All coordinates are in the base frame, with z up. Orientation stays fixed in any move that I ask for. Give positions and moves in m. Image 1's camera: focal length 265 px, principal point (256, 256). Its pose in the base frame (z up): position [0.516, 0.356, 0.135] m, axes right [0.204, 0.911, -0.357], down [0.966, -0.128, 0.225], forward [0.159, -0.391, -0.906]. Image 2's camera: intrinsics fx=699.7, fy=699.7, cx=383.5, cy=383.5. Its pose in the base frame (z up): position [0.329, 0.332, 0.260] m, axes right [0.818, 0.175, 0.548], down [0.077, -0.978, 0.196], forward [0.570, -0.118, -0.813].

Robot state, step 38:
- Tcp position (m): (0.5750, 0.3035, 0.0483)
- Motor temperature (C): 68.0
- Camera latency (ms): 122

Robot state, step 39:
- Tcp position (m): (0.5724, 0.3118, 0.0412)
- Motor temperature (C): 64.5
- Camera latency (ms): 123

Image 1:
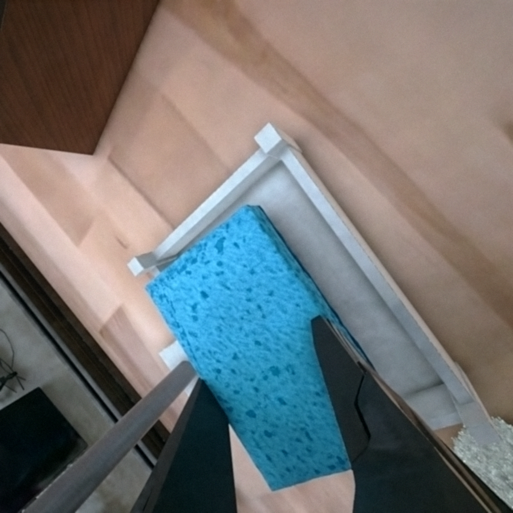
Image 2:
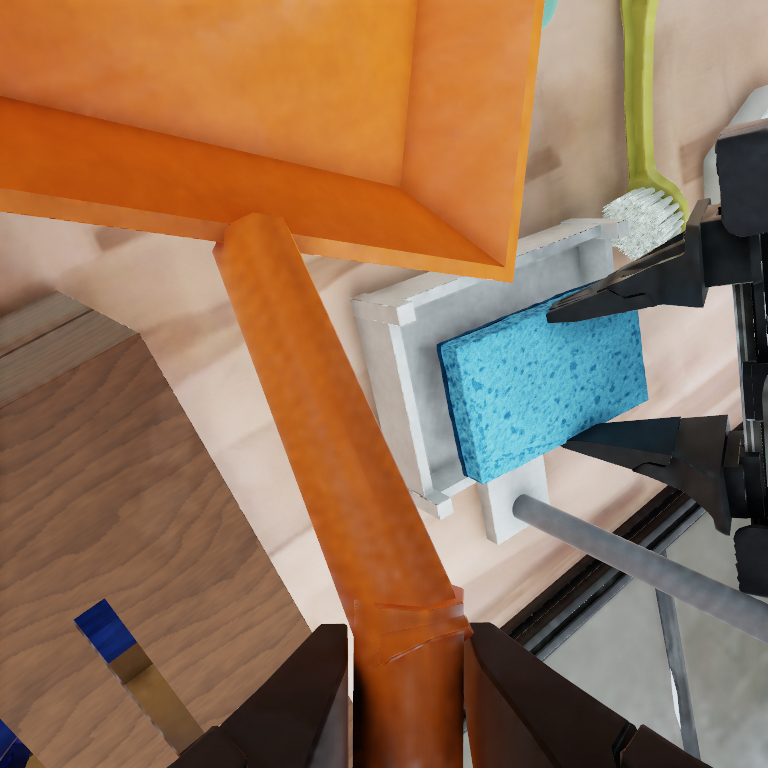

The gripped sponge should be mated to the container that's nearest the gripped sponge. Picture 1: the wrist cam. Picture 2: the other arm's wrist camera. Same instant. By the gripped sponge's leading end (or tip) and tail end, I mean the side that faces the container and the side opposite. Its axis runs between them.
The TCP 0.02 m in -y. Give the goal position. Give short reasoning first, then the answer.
Now at (0.5724, 0.3118, 0.0412)
Move by (0.0000, -0.0200, 0.0000)
x: 0.5724 + 0.0000 = 0.5724
y: 0.3118 - 0.0200 = 0.2918
z: 0.0412 + 0.0000 = 0.0412
Answer: (0.5724, 0.2918, 0.0412)
